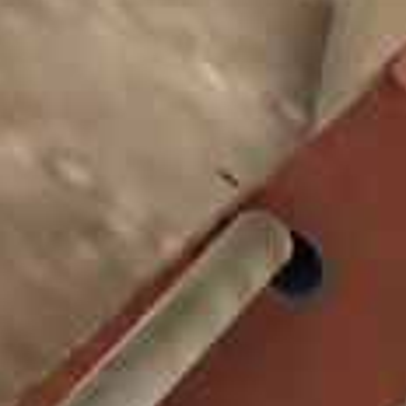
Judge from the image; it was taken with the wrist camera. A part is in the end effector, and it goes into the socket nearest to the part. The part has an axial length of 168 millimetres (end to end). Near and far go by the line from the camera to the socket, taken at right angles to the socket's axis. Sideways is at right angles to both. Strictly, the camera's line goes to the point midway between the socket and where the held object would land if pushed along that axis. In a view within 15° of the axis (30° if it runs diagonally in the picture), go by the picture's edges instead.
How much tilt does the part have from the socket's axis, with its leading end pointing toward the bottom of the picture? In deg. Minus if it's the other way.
-1
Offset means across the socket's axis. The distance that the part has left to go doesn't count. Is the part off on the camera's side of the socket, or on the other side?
the camera's side
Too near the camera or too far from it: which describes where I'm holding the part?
Too near the camera.
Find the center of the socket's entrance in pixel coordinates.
[288, 262]
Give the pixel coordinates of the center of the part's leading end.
[266, 235]
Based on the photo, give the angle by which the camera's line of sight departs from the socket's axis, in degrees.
41
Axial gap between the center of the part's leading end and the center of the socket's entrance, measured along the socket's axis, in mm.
2 mm
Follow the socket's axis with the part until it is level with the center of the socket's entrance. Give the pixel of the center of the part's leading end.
[275, 225]
